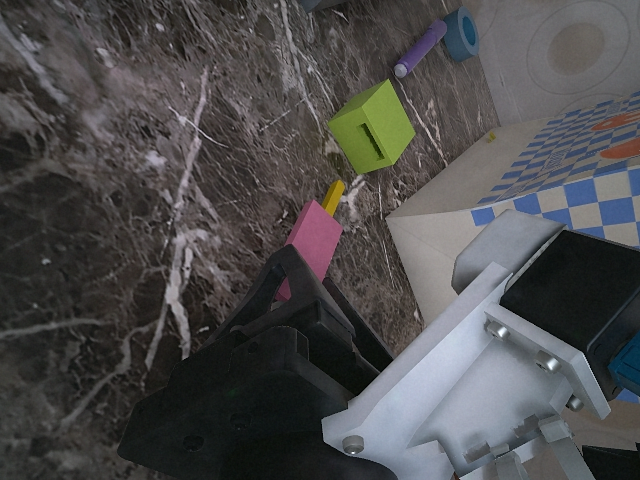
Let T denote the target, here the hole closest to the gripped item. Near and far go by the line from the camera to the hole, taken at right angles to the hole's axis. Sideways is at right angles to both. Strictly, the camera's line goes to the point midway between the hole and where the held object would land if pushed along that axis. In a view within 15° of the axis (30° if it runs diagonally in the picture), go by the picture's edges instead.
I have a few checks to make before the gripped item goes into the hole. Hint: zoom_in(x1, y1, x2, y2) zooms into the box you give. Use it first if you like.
zoom_in(260, 80, 450, 270)
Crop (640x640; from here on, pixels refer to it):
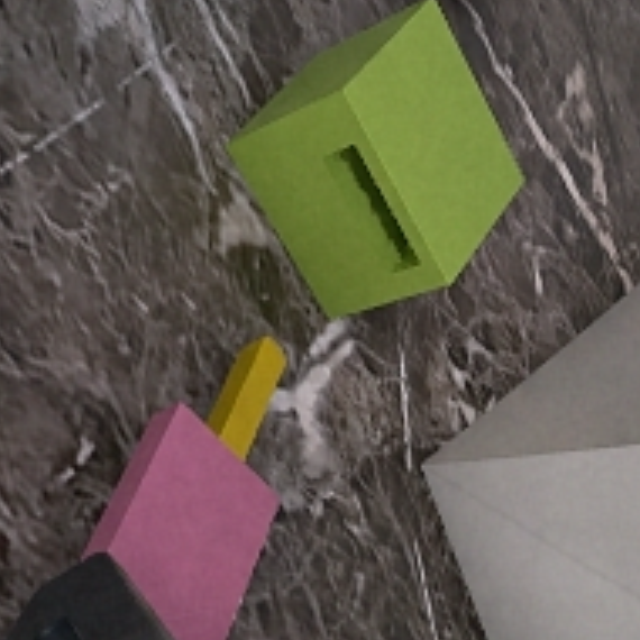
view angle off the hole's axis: 40 degrees
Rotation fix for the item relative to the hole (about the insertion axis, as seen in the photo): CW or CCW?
CW
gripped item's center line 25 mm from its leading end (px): (228, 433)
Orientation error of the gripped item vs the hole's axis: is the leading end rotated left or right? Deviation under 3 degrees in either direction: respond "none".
left
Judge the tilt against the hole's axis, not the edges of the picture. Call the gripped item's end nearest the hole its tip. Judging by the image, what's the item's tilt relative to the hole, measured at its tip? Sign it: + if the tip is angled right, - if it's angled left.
-11°
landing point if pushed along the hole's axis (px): (343, 253)
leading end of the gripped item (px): (267, 346)
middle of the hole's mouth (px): (371, 211)
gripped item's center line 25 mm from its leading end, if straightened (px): (204, 422)
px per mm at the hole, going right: 4.8
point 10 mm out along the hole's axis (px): (350, 237)
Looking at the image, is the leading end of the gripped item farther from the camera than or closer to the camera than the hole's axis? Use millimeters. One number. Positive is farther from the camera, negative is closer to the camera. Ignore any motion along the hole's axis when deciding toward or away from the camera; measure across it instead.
13.5
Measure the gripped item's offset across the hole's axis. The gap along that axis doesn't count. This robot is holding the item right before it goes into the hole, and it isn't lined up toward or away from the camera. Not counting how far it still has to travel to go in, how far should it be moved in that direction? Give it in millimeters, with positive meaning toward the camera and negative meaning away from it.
+13.5 mm
